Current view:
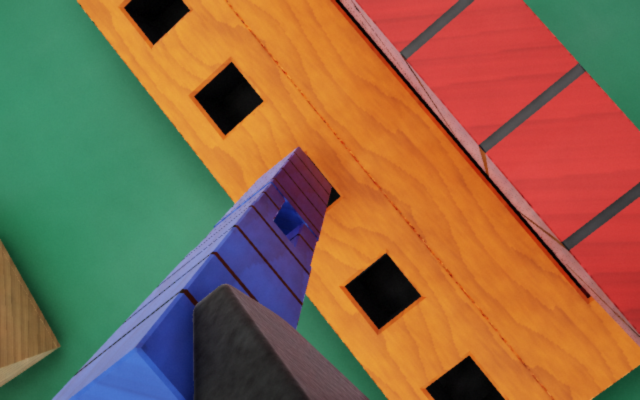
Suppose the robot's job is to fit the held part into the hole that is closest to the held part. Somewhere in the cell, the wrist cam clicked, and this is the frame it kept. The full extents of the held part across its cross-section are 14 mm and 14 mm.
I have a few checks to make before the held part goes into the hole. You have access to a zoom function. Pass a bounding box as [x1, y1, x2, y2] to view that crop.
[160, 30, 400, 270]
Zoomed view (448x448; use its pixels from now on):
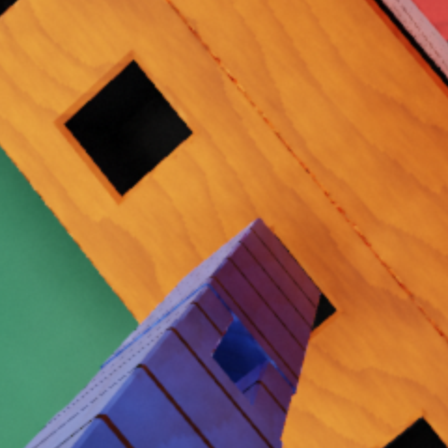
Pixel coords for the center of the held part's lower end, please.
(252, 285)
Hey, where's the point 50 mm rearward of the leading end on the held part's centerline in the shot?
(210, 358)
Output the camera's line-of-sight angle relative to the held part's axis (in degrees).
10°
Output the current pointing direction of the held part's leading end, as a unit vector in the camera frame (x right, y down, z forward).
[0.06, -0.18, 0.98]
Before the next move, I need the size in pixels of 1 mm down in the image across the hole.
6.5
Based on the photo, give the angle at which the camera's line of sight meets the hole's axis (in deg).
15°
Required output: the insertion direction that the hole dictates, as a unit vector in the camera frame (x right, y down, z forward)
[0.23, -0.01, 0.97]
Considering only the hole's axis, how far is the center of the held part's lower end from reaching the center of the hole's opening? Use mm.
Hard to tell from nearly end-on: roughly 2 to 24 mm. A look from the side would settle it.
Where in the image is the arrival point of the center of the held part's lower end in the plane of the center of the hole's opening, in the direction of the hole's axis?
(280, 286)
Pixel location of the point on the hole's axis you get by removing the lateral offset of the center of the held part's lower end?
(237, 304)
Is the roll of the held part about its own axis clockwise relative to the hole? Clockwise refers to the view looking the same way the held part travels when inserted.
yes
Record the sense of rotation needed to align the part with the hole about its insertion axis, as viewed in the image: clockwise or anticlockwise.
anticlockwise
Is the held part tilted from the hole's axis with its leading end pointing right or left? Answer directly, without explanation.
left
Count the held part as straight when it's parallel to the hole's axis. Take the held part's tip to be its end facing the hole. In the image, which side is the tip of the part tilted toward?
Left
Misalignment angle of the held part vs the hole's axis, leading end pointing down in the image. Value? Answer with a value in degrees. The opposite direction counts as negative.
-9
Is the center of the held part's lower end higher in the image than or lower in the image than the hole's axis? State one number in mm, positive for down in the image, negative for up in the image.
-3
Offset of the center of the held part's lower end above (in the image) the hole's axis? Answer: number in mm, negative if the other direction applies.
3
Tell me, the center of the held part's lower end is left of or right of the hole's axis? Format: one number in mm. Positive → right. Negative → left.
2
